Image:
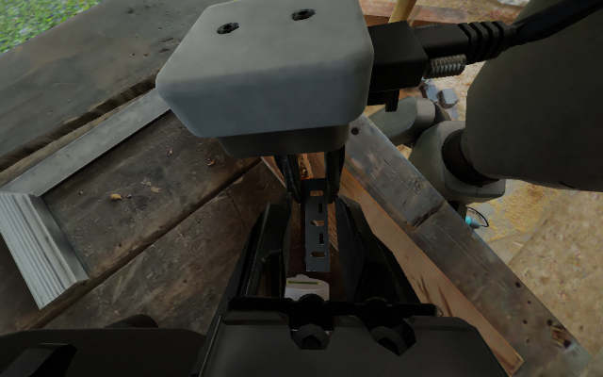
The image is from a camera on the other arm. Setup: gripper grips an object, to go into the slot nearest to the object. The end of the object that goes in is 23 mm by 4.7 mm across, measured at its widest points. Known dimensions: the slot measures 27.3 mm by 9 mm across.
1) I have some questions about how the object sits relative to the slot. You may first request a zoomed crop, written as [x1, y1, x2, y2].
[220, 187, 410, 377]
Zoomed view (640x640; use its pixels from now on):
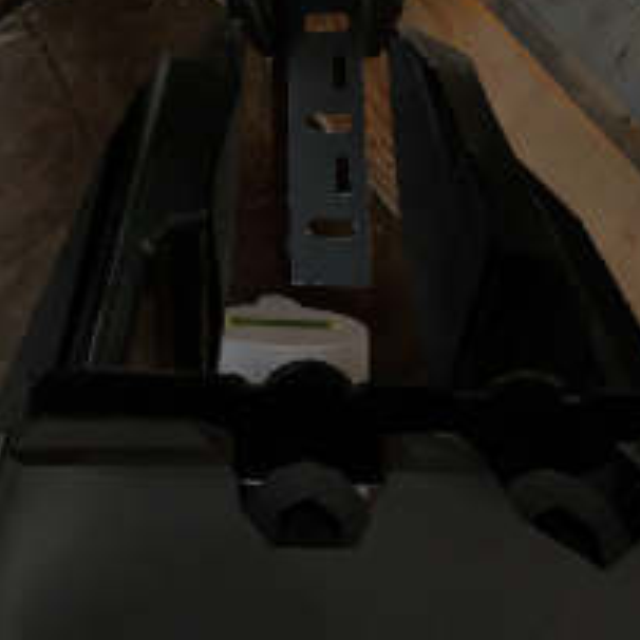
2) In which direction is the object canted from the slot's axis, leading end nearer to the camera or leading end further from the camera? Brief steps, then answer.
If it were straight, the object would be seen about 81° from end-on
It's seen about 76° from end-on
Its rear end leans 81 - 76 = 5° nearer to the camera, so its leading end points further from the camera
Answer: further
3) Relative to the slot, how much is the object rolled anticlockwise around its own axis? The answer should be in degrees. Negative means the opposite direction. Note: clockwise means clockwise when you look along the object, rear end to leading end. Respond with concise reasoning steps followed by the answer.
Across its leading end, its midline runs from [277, 280] to [371, 285]
Matched to the slot, that would run from [275, 284] to [371, 281]
So it's rolled about 16° clockwise
Answer: -16
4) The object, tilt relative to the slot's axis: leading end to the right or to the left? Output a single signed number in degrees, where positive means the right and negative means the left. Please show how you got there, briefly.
Leading end at [323, 283]
50 mm back along its center line: [318, 74]
If it were straight, that would be at [329, 76]
The difference has a component of 11.6 px to the left
At about 3.92 px/mm, that's 11.6 / 3.92 = 3.0 mm
Its rear end leans asin(3.0 / 50) = 3° that way, so its leading end points to the right
Answer: +3
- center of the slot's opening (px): [281, 323]
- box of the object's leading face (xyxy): [278, 278, 371, 287]
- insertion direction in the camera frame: [-0.05, 0.97, -0.23]
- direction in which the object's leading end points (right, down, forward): [0.01, 0.99, -0.16]
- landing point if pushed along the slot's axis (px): [321, 344]
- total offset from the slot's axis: 21.5 mm
